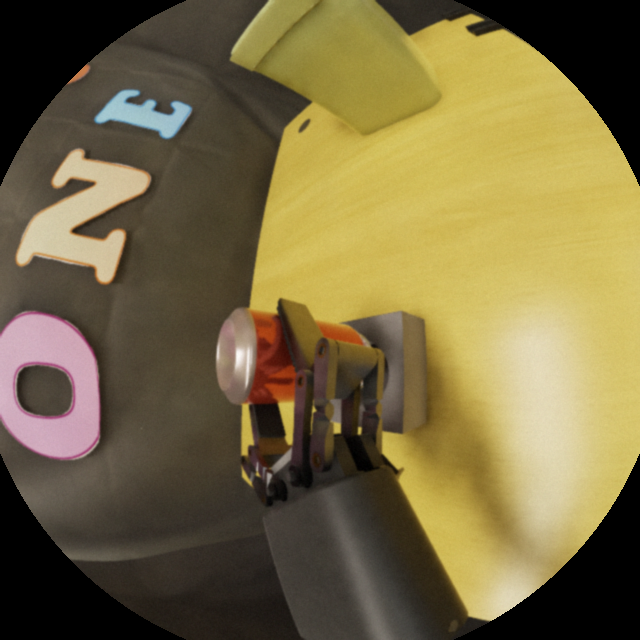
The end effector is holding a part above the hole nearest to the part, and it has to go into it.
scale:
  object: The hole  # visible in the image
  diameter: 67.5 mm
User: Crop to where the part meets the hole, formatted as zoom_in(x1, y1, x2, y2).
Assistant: zoom_in(110, 220, 430, 540)
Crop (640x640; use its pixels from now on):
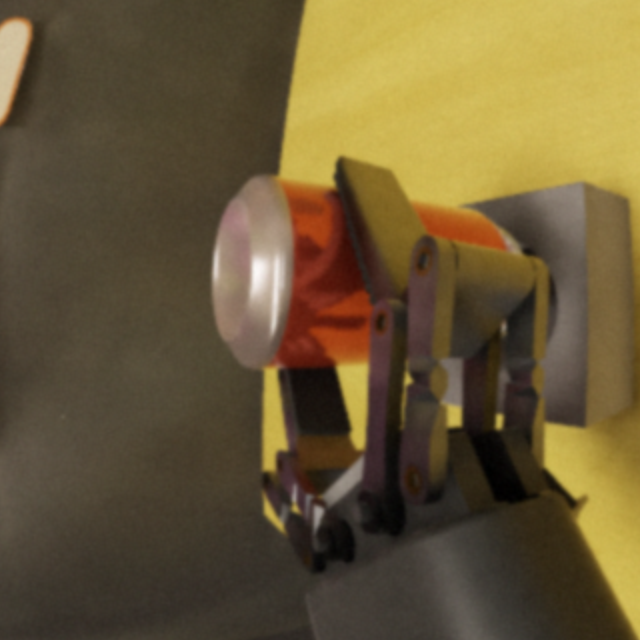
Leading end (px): (482, 283)
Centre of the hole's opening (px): (501, 306)
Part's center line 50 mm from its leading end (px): (392, 279)
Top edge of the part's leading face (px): (483, 225)
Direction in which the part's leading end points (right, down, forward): [0.79, 0.14, 0.60]
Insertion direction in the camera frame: [0.75, 0.15, 0.65]
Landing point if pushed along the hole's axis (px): (516, 284)
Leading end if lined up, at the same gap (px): (466, 307)
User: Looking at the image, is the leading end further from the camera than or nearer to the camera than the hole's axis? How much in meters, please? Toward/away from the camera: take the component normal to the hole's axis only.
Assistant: Nearer, 0.010 m
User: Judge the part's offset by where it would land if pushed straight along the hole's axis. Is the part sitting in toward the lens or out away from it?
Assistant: in
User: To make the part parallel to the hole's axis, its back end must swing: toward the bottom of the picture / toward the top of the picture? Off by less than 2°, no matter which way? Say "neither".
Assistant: neither
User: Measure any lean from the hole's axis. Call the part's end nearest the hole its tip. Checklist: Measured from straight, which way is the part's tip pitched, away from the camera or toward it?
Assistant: The tip is pitched 4° toward the camera.
